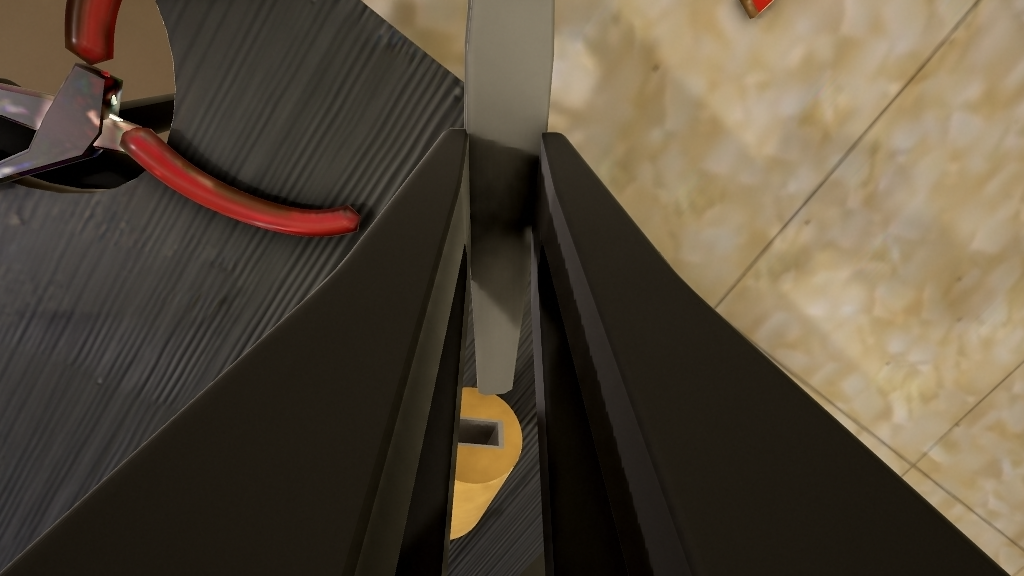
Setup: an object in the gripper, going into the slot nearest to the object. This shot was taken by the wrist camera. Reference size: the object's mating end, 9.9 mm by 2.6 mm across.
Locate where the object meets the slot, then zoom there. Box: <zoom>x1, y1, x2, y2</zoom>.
<zoom>380, 320, 600, 540</zoom>
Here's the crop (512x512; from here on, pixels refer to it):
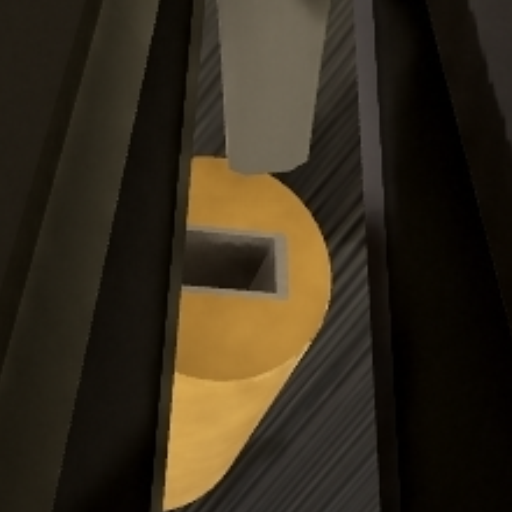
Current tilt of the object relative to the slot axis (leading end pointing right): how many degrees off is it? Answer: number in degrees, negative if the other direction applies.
12.3
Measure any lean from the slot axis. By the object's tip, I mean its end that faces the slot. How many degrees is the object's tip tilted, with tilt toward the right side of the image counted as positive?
12.3°
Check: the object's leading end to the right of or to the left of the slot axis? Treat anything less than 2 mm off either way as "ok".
ok
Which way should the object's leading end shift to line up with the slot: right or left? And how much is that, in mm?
left, 0.7 mm
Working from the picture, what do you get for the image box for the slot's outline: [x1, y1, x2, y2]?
[154, 227, 276, 293]
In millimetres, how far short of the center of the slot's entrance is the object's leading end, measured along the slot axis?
23.3 mm
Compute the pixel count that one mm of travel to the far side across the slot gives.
7.9
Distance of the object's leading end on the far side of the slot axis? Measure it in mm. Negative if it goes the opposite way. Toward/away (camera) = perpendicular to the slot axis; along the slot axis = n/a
-1.6
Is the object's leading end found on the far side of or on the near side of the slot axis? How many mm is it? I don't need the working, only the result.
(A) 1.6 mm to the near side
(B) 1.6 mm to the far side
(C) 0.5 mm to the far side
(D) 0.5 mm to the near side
A
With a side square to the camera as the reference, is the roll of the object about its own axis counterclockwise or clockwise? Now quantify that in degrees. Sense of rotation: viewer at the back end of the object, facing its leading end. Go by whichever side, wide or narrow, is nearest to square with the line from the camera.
counterclockwise, 9.6 degrees
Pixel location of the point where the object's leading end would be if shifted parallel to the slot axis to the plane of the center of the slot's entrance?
(216, 273)
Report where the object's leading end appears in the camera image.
(266, 165)
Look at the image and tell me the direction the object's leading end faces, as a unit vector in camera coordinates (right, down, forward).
[-0.05, 0.72, 0.69]
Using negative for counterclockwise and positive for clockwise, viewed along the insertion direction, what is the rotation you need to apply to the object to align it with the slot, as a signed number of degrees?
+6.7°
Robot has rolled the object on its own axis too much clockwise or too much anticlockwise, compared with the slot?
anticlockwise
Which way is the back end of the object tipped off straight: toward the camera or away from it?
The back end is tipped toward the camera.
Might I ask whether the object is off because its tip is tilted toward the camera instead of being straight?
No
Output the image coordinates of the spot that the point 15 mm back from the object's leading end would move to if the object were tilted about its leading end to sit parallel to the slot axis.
(307, 75)
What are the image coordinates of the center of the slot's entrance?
(216, 259)
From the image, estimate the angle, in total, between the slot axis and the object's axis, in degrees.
13.1 degrees
